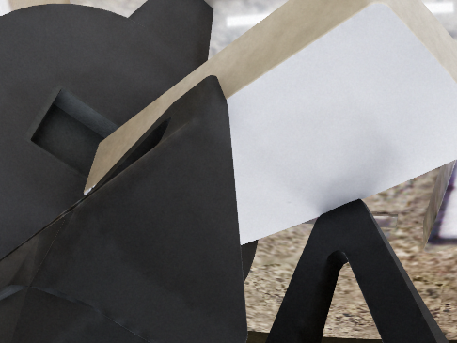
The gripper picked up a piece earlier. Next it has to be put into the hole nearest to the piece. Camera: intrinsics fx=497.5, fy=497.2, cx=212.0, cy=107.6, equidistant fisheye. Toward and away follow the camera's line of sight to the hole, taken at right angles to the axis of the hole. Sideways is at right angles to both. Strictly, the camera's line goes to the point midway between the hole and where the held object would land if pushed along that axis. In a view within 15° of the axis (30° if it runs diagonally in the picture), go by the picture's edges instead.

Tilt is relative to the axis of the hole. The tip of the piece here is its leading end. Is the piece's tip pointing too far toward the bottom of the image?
No

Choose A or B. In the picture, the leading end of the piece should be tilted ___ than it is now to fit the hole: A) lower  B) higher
A

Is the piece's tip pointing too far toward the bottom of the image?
No

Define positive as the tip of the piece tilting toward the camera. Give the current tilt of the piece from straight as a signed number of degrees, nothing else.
2.7

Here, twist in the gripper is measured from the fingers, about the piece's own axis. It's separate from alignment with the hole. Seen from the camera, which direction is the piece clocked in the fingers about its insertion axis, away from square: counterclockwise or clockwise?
counterclockwise

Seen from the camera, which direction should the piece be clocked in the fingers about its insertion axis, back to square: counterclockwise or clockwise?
clockwise

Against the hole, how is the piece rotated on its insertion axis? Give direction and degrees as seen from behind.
Anticlockwise 6.6°

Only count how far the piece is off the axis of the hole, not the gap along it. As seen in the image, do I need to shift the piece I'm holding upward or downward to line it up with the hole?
upward

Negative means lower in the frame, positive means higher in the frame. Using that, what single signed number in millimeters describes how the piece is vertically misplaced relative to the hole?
-19.1 mm
